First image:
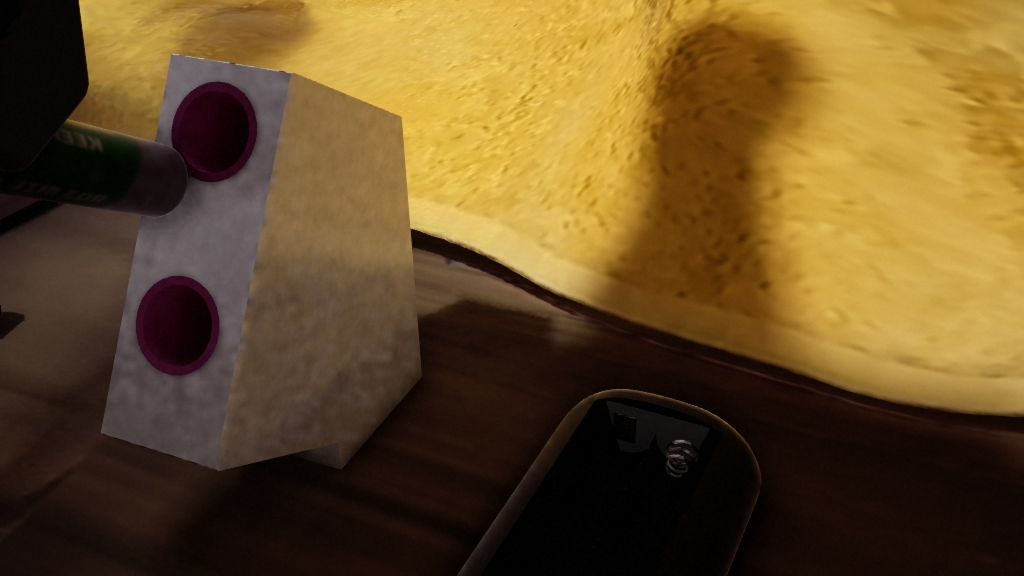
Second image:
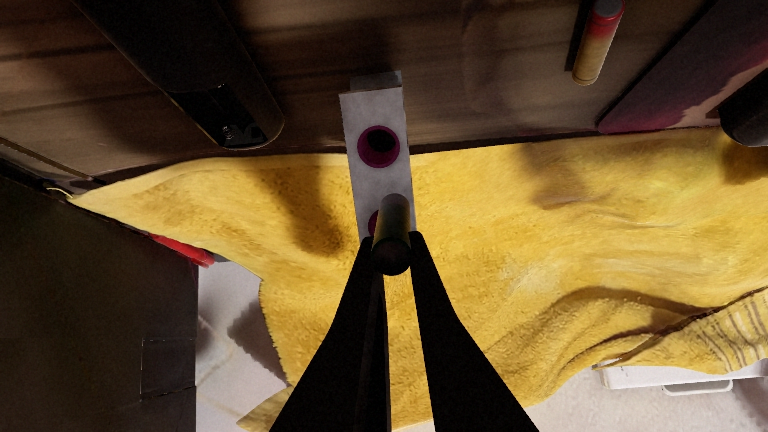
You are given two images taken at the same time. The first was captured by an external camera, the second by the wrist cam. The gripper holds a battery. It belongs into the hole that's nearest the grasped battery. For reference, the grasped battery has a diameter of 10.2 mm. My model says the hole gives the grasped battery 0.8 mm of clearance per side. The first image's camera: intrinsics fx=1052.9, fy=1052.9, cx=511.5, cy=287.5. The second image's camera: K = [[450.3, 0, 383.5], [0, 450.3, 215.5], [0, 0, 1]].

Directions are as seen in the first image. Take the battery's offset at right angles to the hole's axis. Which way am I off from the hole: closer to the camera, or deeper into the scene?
Deeper into the scene.

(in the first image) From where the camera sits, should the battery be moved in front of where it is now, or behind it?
in front

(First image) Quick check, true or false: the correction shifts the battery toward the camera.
True

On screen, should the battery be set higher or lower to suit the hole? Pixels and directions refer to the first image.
higher

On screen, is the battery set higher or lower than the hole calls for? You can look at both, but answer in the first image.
lower

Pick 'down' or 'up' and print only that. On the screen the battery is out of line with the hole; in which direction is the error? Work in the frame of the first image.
down
